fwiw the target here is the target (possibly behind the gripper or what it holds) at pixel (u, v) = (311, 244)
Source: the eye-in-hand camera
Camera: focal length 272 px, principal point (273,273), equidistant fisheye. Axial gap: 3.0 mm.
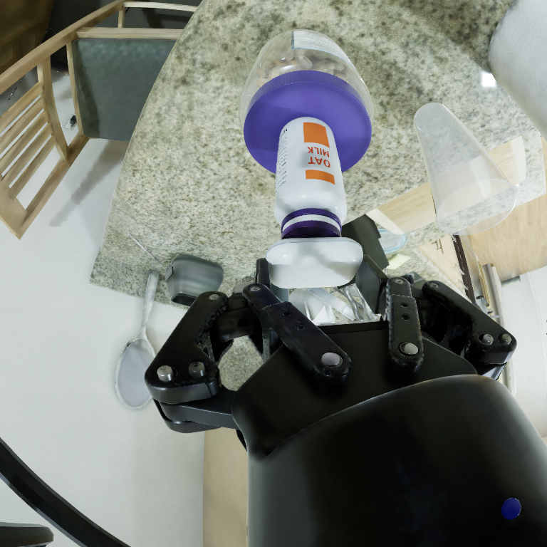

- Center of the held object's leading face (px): (312,252)
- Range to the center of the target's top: 17.2 cm
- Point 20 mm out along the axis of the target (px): (312,272)
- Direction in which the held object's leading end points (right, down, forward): [-0.04, -0.88, 0.48]
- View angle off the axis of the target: 60°
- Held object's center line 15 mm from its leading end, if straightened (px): (312,273)
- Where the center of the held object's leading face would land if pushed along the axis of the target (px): (312,247)
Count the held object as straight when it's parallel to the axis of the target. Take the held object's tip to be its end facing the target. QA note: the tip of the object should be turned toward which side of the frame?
Right
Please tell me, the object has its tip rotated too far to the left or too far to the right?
Too far to the left.
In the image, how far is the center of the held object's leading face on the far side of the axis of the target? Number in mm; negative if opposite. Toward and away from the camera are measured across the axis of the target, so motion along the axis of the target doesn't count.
5
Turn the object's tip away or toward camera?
toward
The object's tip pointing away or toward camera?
away
